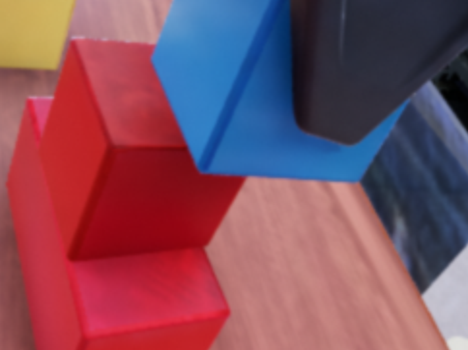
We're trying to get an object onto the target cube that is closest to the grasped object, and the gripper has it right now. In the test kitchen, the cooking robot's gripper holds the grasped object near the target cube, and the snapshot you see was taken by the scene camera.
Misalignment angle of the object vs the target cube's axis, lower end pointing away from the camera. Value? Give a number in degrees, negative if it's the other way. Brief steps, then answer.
If it were straight, the object would be seen about 55° from end-on
It's seen about 61° from end-on
Its back end leans 61 - 55 = 6° farther from the camera, so its lower end points closer to the camera
Answer: -6
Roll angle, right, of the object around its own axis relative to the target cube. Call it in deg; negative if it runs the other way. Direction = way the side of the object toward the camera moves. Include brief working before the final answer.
Across its lower end, its midline runs from [169, 111] to [319, 128]
Matched to the target cube, that would run from [172, 116] to [315, 123]
So it's rolled about 5° left
Answer: -5
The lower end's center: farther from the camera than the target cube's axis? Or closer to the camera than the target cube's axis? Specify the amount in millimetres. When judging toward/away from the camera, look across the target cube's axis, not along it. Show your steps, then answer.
Lower end at [249, 120], target cube at [167, 89]
Gap along the axis ≈ 6.6 mm
Pushed straight on, it lands at [234, 148]
Its miss has a component of 25.6 px closer to the camera
Scale that way ≈ 3.38 px/mm
Offset = 25.6 / 3.38 = 7.6 mm
Answer: closer, 7.6 mm
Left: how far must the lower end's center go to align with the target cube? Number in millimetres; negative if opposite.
14.9
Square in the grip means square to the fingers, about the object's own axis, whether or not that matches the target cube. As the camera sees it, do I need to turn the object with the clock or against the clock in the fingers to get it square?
against
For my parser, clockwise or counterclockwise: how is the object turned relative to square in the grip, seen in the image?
clockwise
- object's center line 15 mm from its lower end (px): [285, 43]
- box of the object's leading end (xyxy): [147, 60, 359, 186]
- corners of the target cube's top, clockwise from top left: [68, 34], [211, 46], [270, 147], [108, 149]
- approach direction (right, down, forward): [-0.35, 0.76, 0.55]
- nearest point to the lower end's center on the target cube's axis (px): [179, 61]
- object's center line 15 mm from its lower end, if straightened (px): [286, 48]
